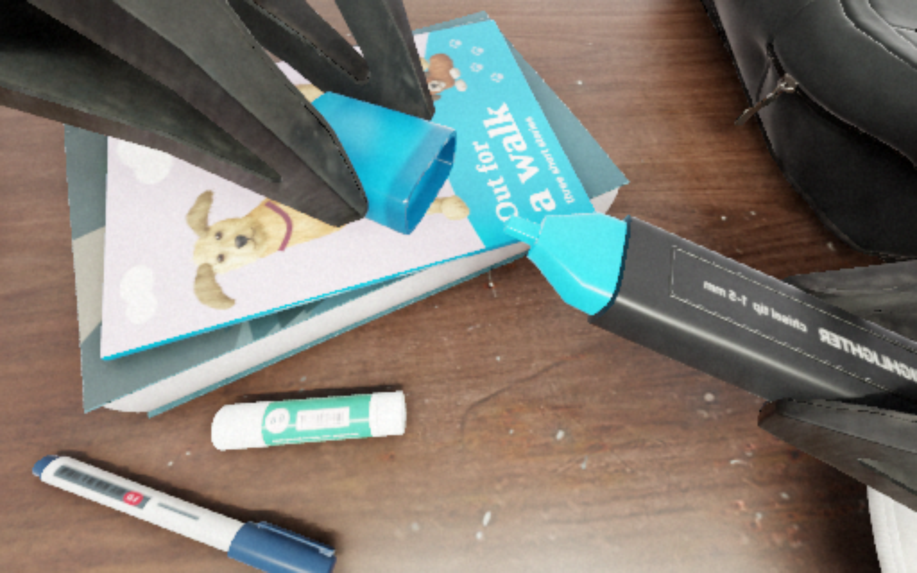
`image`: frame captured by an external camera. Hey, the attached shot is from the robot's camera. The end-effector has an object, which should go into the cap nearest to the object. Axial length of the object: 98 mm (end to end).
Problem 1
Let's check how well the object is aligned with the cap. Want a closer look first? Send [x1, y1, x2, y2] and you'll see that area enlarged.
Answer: [290, 50, 590, 350]
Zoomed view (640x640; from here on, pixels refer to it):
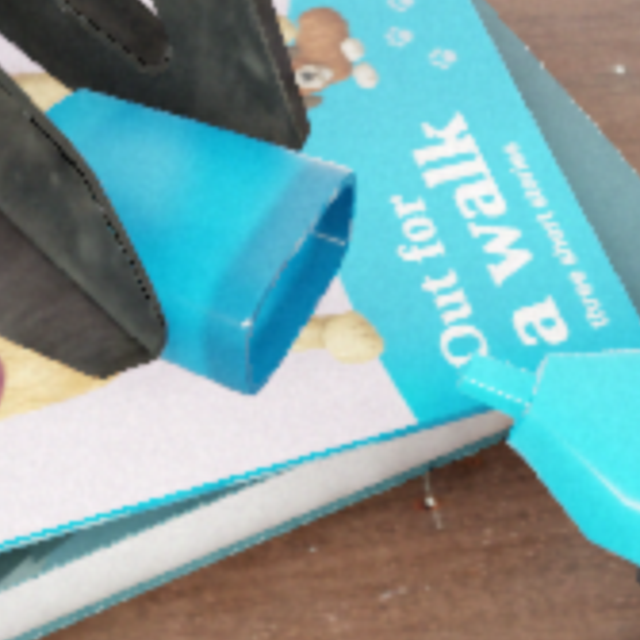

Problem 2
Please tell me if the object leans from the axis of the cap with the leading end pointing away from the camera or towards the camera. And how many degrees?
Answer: 5 degrees towards

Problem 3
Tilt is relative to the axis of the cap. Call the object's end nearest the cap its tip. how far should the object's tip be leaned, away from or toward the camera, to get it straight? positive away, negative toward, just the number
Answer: +5°

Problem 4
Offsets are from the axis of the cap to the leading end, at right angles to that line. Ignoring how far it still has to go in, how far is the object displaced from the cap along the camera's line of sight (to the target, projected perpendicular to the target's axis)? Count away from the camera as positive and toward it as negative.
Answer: +3.6 mm

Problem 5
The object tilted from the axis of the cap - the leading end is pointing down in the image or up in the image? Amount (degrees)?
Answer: 3 degrees up
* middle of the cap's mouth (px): (305, 282)
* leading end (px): (458, 367)
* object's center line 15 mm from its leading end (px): (589, 424)
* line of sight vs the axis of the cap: 73 degrees
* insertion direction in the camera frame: [-0.92, -0.38, 0.13]
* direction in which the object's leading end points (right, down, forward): [-0.91, -0.41, 0.03]
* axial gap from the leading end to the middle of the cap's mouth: 17.6 mm
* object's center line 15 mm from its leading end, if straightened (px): (594, 418)
